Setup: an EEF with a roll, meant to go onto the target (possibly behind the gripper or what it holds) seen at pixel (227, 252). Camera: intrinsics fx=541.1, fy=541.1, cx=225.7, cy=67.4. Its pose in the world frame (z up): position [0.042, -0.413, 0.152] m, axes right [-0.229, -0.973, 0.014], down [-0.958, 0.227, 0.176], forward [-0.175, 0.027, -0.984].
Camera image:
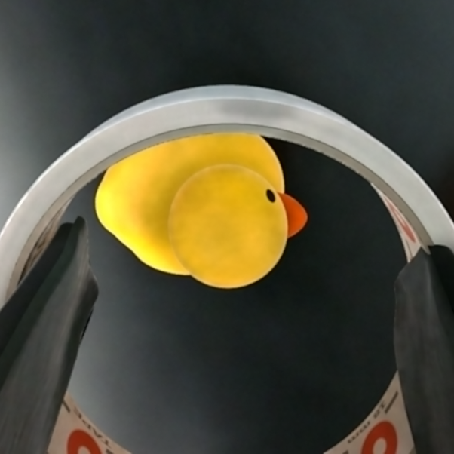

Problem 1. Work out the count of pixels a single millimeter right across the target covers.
4.6
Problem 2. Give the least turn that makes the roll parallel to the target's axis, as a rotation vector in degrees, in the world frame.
[-2, -6, 0]
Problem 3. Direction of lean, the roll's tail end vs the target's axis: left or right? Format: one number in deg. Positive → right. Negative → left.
0.5
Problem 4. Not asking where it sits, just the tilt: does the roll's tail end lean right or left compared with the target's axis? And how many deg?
right, 0.5 deg
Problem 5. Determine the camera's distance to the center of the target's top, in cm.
12.4 cm
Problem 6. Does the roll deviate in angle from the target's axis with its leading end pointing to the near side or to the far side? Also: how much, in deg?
far side, 6.3 deg
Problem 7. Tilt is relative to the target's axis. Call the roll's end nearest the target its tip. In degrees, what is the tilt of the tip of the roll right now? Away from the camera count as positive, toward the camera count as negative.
+6.3°
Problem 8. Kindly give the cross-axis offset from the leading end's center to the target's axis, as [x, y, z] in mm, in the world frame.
[6.9, -1.5, 0.0]
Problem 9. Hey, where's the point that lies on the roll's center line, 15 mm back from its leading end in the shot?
(230, 342)
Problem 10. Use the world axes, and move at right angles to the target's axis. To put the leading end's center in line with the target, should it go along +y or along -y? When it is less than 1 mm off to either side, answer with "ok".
-y
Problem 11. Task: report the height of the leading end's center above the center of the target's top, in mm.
6.7 mm
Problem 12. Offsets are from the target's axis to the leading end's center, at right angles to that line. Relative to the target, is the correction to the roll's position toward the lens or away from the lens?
Toward the lens
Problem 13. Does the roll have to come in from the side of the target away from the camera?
Yes
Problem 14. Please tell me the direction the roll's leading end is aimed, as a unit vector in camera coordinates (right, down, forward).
[-0.02, -0.07, 1.00]
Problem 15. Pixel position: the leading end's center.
(228, 300)
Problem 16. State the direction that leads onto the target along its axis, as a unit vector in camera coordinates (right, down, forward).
[-0.01, -0.18, 0.98]
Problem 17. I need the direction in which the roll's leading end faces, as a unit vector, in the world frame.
[-0.11, 0.03, -0.99]
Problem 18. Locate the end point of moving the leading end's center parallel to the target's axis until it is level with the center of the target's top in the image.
(228, 282)
